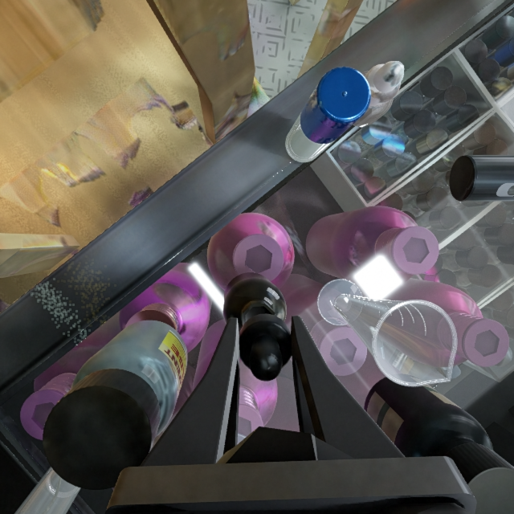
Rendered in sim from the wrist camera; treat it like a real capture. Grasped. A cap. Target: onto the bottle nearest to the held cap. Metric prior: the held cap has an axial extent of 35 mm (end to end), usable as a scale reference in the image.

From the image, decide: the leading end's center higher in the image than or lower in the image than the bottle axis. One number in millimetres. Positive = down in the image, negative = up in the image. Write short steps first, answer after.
Leading end at [264, 338], bottle at [258, 319]
Gap along the axis ≈ 28.9 mm
Pushed straight on, it lands at [259, 324]
Its miss has a component of 4.4 px down in the image
Scale that way ≈ 2.01 px/mm
Offset = 4.4 / 2.01 = 2.2 mm
So: 2.2
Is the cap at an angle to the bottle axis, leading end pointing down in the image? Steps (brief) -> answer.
Leading end at [264, 338]
30 mm back along its center line: [265, 364]
If it were straight, that would be at [273, 359]
The difference has a component of 5.3 px down in the image
At about 2.83 px/mm, that's 5.3 / 2.83 = 1.9 mm
Its back end leans asin(1.9 / 30) = 4° that way, so its leading end points up in the image
So: No
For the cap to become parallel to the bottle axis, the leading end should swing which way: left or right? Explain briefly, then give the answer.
Leading end at [264, 338]
30 mm back along its center line: [265, 364]
If it were straight, that would be at [273, 359]
The difference has a component of 7.3 px left
At about 2.85 px/mm, that's 7.3 / 2.85 = 2.6 mm
Its back end leans asin(2.6 / 30) = 5° that way, so its leading end points right
So: Left
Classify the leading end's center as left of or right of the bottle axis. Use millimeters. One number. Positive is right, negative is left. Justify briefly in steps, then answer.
Leading end at [264, 338], bottle at [258, 319]
Gap along the axis ≈ 28.9 mm
Pushed straight on, it lands at [259, 324]
Its miss has a component of 0.4 px right
Scale that way ≈ 2.02 px/mm
Offset = 0.4 / 2.02 = 0.2 mm
So: 0.2
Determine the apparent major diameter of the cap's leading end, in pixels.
52
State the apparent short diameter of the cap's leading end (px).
50
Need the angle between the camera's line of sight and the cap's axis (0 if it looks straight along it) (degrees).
17
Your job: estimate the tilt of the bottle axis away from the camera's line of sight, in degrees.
12
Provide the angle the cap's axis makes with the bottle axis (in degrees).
6
